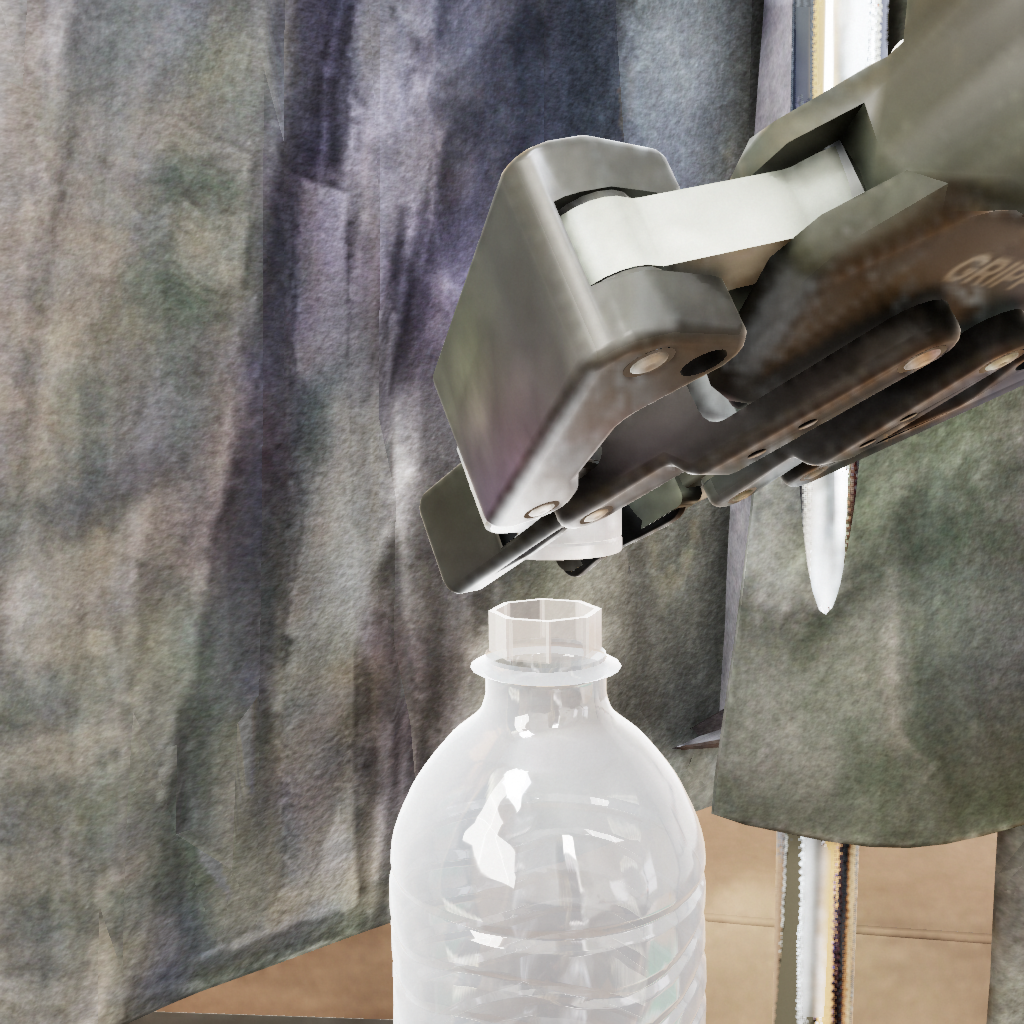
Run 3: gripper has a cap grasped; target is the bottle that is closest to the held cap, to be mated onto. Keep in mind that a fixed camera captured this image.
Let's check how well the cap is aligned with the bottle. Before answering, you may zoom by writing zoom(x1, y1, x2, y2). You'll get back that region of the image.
zoom(500, 450, 740, 690)
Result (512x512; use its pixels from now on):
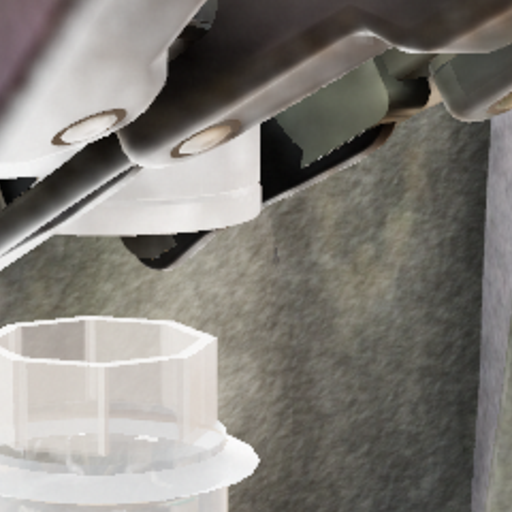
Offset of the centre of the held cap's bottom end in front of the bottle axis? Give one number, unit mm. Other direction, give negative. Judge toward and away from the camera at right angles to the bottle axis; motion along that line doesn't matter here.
4.4
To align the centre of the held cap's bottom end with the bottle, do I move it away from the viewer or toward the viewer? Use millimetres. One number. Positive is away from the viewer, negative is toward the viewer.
4.4
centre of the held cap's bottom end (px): (108, 212)
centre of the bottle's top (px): (95, 339)
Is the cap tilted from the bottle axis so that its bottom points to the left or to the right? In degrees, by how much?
0°
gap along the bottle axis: 13.2 mm
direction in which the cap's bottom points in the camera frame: [0.01, 0.99, 0.11]
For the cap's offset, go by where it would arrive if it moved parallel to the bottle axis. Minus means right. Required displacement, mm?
1.3 mm
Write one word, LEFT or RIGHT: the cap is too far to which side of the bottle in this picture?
RIGHT
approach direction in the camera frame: [0.01, 0.99, 0.12]
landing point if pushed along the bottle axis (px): (109, 349)
